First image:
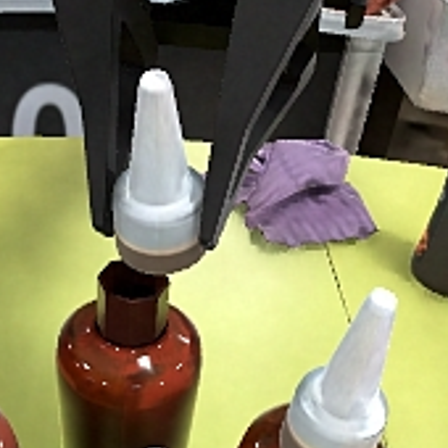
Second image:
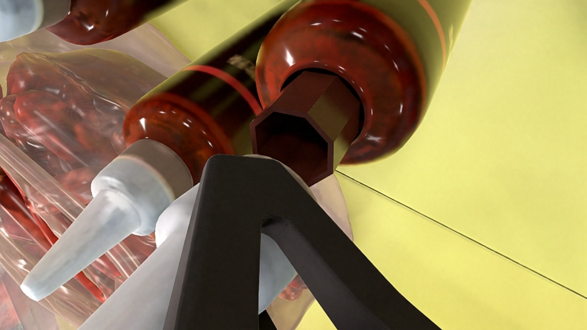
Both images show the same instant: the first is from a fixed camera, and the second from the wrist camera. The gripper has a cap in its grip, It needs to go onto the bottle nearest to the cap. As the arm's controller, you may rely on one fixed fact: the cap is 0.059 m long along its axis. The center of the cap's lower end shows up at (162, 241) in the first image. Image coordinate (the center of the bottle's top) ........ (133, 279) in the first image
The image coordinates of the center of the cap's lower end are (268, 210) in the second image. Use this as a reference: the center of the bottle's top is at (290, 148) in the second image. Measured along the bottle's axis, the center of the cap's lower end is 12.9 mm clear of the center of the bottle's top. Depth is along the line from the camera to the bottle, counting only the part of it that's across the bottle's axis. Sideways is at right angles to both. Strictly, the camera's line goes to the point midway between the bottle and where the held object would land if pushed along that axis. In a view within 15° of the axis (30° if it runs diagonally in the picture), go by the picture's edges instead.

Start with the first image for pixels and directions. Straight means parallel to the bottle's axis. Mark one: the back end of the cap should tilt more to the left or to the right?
right
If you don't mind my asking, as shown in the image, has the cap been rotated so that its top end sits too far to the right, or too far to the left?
Its top end sits 6.3° too far to the left.
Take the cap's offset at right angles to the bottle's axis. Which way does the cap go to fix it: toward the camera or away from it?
Toward the camera, 3.4 mm.
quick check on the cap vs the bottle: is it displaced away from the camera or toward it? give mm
away from the camera, 3.4 mm
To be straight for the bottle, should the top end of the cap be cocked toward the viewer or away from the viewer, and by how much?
Away from the viewer, 8.7°
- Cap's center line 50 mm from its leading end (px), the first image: (155, 103)
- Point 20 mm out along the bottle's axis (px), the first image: (137, 226)
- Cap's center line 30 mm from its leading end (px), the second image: (172, 297)
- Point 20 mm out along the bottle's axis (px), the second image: (248, 202)
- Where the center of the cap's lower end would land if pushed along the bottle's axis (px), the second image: (293, 176)
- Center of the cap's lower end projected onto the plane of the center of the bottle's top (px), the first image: (159, 274)
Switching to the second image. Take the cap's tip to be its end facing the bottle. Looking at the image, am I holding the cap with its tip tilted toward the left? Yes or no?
No
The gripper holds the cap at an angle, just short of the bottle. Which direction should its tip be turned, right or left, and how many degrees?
Left, 9.6 degrees
